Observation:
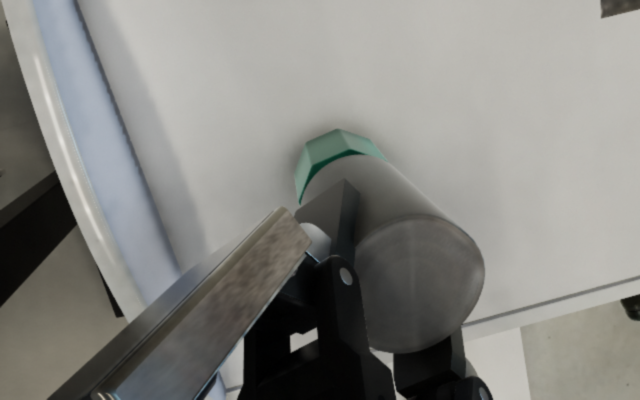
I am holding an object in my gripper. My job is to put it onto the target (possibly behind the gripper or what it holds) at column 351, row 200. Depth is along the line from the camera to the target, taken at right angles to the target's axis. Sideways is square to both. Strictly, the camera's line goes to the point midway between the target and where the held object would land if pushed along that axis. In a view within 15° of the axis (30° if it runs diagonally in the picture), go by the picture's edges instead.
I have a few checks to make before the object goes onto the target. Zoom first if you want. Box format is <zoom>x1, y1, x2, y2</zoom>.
<zoom>200, 100, 460, 360</zoom>
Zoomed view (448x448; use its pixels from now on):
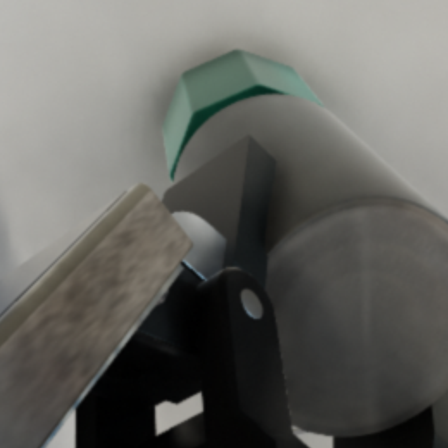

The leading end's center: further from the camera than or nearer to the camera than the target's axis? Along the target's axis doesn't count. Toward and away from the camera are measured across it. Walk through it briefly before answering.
Leading end at (267, 186), target at (260, 172)
Gap along the axis ≈ 2.8 mm
Pushed straight on, it lands at (265, 182)
Its miss has a component of 10.8 px further from the camera
Scale that way ≈ 4.18 px/mm
Offset = 10.8 / 4.18 = 2.6 mm
Answer: further

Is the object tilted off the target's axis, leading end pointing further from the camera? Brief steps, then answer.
Leading end at (267, 186)
50 mm back along its center line: (338, 290)
If it were straight, that would be at (310, 284)
The difference has a component of 18.1 px further from the camera
At about 5.2 px/mm, that's 18.1 / 5.2 = 3.5 mm
Its rear end leans asin(3.5 / 50) = 4° that way, so its leading end points nearer to the camera
Answer: no

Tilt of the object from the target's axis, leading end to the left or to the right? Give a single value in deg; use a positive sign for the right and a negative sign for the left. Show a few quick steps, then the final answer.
Leading end at (267, 186)
50 mm back along its center line: (338, 290)
If it were straight, that would be at (310, 284)
The difference has a component of 23.8 px to the right
At about 5.85 px/mm, that's 23.8 / 5.85 = 4.1 mm
Its rear end leans asin(4.1 / 50) = 5° that way, so its leading end points to the left
Answer: -5

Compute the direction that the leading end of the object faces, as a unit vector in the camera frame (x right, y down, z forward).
[-0.19, -0.35, 0.92]

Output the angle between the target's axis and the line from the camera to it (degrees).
21°
